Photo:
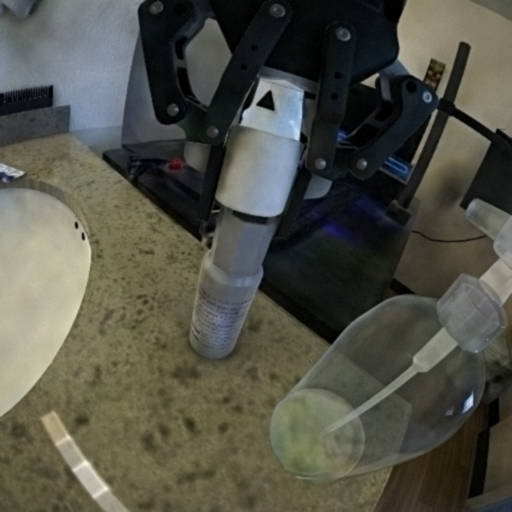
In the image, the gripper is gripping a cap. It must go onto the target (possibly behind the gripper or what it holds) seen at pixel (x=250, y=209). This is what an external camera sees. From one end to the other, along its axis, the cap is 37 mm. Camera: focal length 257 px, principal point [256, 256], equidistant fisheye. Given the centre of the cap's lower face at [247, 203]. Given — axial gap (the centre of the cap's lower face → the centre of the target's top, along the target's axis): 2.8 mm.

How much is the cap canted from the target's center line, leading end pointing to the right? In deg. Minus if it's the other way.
+1
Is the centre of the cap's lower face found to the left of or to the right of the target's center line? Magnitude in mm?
left, 2.1 mm
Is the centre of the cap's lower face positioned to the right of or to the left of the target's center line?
left
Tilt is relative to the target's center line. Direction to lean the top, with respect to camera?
Toward the camera.
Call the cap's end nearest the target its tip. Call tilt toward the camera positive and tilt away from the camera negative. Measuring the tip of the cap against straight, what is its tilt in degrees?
+7°
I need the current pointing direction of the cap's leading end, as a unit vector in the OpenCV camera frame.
[-0.26, 0.84, 0.48]
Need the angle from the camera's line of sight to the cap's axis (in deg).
72°
